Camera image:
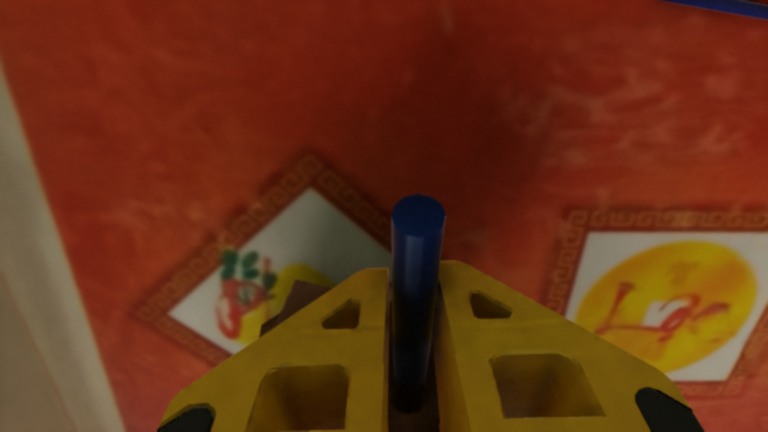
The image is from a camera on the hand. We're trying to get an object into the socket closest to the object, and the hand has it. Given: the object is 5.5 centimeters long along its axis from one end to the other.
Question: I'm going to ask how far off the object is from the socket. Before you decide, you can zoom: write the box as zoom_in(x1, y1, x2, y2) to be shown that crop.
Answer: zoom_in(310, 272, 470, 432)
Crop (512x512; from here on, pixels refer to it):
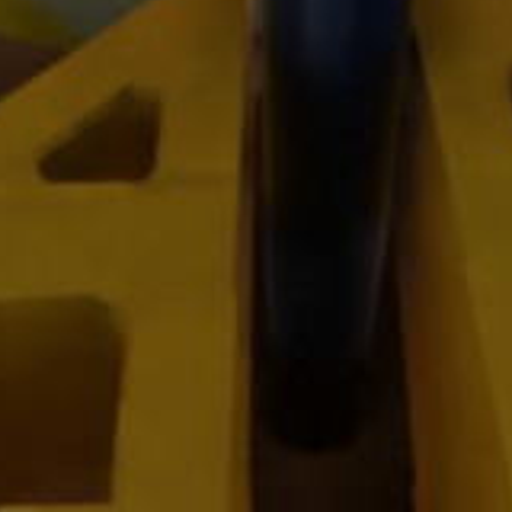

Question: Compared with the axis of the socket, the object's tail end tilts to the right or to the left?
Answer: Left

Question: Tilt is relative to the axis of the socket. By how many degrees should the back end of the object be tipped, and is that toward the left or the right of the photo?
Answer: 3°, toward the right.

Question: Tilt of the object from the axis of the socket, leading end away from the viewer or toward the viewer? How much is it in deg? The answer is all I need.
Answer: Away, 7°

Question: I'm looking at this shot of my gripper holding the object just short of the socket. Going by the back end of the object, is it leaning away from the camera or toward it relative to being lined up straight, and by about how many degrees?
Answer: Toward the camera, 7°

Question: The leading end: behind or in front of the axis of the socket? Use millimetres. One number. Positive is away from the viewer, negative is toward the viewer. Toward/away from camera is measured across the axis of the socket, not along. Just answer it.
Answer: 3.6

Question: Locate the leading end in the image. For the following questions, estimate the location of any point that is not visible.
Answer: (320, 326)

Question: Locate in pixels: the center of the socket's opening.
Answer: (315, 395)

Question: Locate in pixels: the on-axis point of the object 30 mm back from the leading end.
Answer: (332, 105)

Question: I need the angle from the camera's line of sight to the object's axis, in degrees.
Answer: 21°

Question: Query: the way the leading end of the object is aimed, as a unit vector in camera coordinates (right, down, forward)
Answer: [0.02, 0.59, 0.80]

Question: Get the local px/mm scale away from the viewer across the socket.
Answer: 14.8

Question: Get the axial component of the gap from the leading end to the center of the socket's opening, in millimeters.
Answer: 2.2 mm

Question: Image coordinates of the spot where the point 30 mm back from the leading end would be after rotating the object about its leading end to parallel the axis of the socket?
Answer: (368, 52)

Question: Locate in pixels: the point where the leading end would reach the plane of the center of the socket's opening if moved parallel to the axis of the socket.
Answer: (318, 343)
